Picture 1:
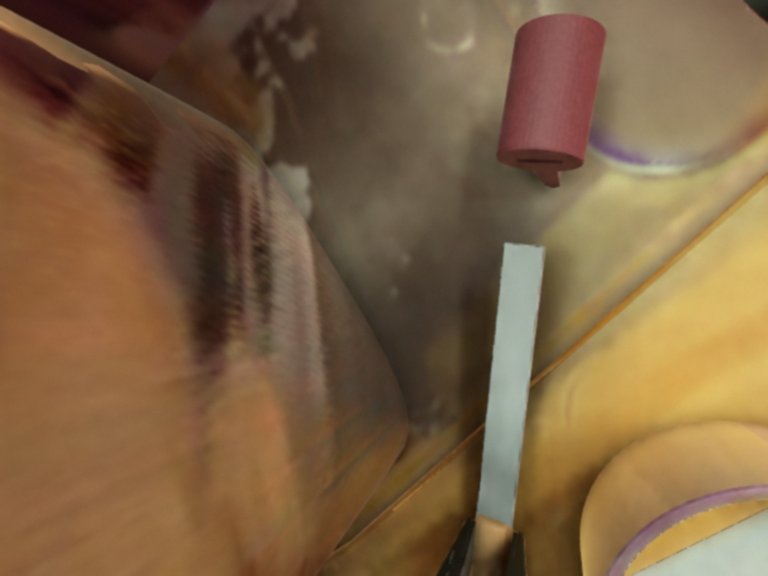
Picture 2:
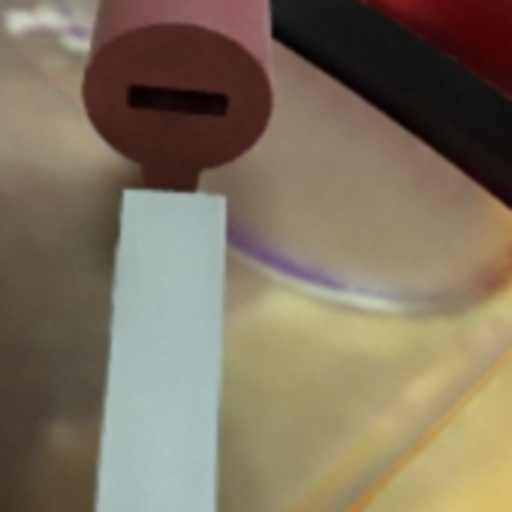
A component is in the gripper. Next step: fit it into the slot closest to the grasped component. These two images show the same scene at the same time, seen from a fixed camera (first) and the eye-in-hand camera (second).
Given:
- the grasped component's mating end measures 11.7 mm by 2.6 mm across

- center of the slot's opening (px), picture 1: [538, 161]
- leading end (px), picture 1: [524, 244]
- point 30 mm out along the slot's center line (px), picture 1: [521, 263]
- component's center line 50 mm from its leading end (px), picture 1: [506, 405]
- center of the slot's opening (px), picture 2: [177, 100]
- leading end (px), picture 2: [172, 197]
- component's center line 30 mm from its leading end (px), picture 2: [160, 415]
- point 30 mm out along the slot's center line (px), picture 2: [165, 240]
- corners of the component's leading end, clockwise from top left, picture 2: [120, 186], [225, 193], [224, 208], [120, 202]
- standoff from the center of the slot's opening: 25 mm
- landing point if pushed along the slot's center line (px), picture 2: [181, 87]
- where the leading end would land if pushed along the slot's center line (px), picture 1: [538, 159]

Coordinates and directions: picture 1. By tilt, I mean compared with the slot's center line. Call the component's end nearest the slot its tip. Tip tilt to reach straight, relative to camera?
9° away from the camera.

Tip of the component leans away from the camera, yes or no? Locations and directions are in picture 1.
No

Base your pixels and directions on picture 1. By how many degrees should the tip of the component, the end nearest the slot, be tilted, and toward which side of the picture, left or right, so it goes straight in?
3° to the right

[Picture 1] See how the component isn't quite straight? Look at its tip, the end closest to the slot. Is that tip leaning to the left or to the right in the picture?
Left

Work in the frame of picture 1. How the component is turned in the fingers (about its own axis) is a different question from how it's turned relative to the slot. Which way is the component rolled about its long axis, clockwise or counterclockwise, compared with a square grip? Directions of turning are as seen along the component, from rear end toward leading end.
counterclockwise

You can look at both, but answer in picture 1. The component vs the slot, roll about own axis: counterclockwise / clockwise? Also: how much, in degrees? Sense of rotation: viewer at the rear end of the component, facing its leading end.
counterclockwise, 2 degrees

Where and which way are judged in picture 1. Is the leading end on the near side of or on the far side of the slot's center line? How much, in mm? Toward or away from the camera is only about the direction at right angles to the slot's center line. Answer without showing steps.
near side, 2 mm
